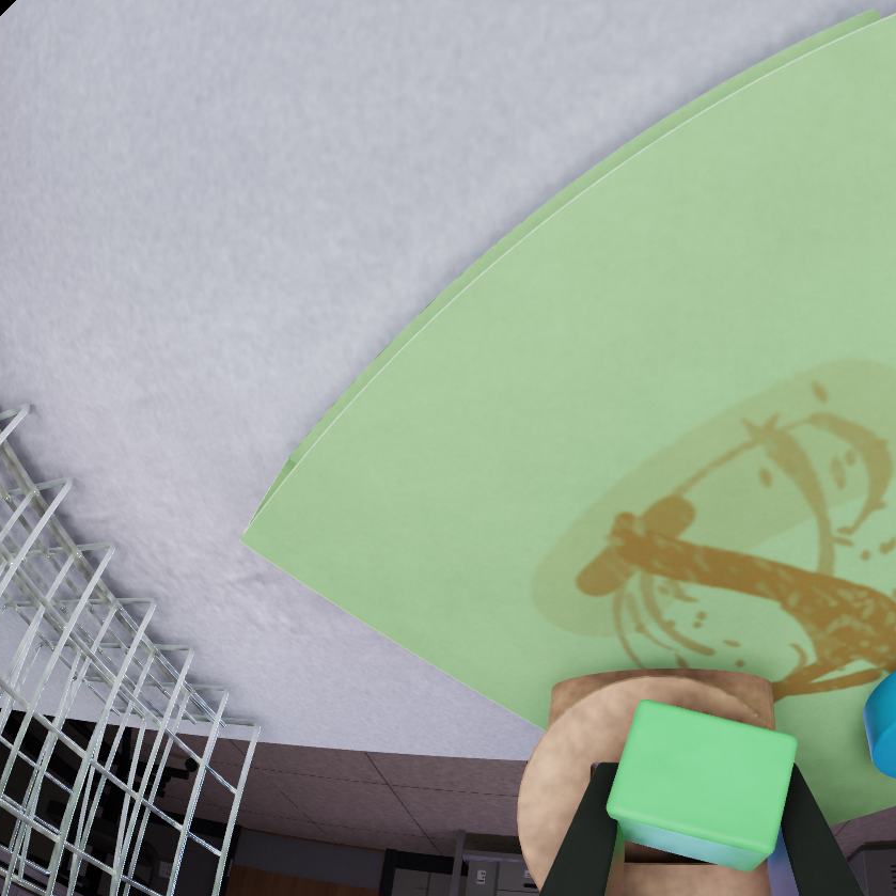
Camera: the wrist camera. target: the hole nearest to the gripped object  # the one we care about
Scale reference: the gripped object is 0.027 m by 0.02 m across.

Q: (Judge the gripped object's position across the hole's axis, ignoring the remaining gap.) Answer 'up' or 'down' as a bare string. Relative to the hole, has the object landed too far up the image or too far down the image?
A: up

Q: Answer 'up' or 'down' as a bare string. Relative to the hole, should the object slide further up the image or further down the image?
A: down

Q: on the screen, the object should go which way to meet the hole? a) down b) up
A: a

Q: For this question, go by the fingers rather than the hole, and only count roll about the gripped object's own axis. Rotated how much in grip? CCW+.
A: -15°

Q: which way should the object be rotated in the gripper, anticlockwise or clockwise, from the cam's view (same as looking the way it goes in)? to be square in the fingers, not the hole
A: anticlockwise

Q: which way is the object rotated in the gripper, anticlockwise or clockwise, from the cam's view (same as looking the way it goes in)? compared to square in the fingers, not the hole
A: clockwise

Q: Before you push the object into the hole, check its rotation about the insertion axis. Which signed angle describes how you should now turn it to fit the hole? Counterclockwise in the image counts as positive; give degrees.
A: +15°

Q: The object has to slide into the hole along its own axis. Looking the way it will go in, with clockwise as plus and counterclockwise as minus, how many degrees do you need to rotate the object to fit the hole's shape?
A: -15°

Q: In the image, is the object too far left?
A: No

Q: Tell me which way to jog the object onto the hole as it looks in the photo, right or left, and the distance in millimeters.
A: Left, 8 millimeters

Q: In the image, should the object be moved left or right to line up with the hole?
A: Left

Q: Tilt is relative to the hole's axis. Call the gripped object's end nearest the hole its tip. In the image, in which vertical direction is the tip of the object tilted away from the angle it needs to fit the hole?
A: Down
